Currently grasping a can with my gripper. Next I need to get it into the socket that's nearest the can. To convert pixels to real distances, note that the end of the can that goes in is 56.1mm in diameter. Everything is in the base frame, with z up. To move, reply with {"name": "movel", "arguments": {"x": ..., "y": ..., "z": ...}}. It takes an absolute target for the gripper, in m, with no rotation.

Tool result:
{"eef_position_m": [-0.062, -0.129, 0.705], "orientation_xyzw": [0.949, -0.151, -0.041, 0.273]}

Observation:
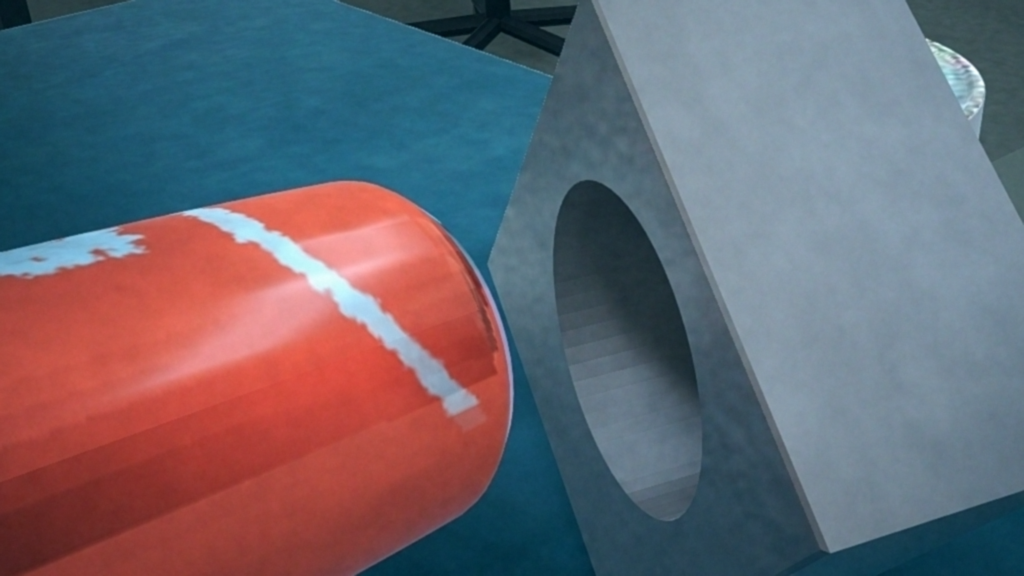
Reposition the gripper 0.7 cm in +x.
{"name": "movel", "arguments": {"x": -0.055, "y": -0.129, "z": 0.705}}

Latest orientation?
[0.949, -0.151, -0.041, 0.273]
